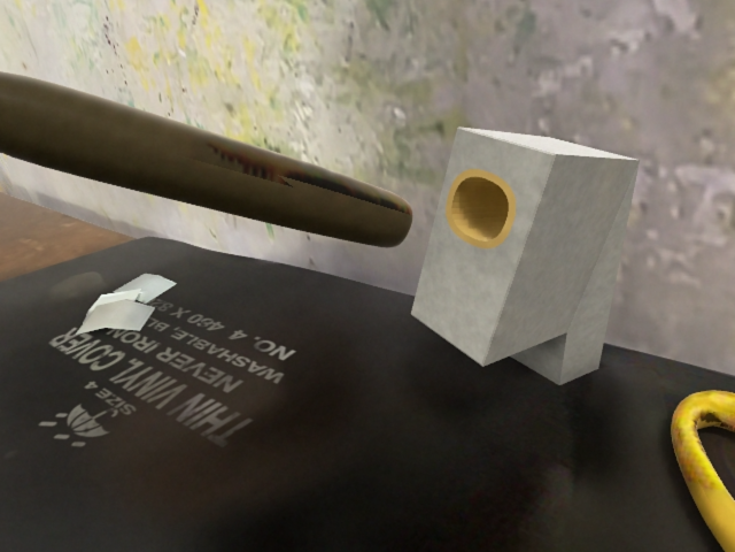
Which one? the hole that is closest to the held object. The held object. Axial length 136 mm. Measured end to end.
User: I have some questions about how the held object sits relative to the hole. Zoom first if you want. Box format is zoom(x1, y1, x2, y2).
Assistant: zoom(210, 0, 630, 420)
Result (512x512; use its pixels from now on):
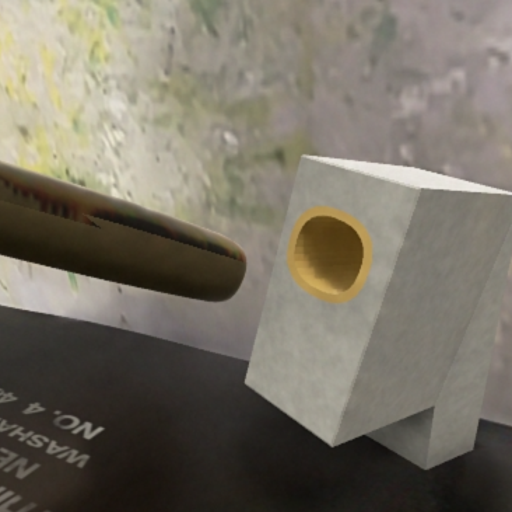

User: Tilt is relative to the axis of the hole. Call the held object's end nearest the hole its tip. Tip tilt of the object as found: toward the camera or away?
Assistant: As found, the tip is tilted 3.9° away from the camera.

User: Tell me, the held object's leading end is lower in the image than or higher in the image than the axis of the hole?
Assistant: lower

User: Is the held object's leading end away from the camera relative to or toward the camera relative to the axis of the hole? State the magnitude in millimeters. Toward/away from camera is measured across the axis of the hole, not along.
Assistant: away, 0.5 mm

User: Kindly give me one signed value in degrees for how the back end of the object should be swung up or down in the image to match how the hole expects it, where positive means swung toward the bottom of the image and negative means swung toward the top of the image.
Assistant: +14.0°

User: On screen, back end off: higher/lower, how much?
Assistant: Higher, 14.0°

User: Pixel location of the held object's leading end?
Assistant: (227, 271)

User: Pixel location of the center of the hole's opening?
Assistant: (326, 254)

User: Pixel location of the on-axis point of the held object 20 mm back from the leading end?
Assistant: (134, 245)

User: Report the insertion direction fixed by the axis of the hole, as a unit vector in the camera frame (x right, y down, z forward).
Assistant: [0.78, -0.13, 0.62]

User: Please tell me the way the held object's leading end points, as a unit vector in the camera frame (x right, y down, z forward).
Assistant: [0.73, 0.11, 0.68]

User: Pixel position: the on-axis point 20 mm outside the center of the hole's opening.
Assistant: (256, 258)

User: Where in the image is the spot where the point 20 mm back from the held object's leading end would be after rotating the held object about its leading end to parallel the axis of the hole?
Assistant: (128, 278)

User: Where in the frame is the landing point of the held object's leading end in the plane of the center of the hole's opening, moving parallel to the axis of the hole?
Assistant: (325, 264)
